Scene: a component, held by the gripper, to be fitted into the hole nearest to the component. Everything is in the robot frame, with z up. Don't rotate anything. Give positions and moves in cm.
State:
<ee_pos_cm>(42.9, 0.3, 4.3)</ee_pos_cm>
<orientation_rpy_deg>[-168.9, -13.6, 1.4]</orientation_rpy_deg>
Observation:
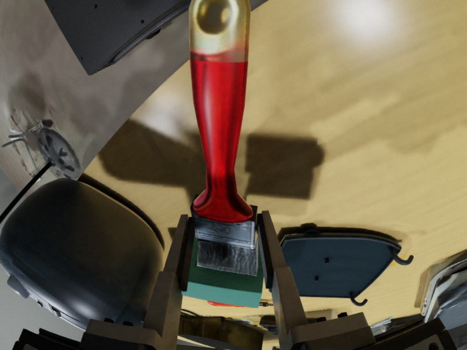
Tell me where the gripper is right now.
(42.9, 0.3, 4.3)
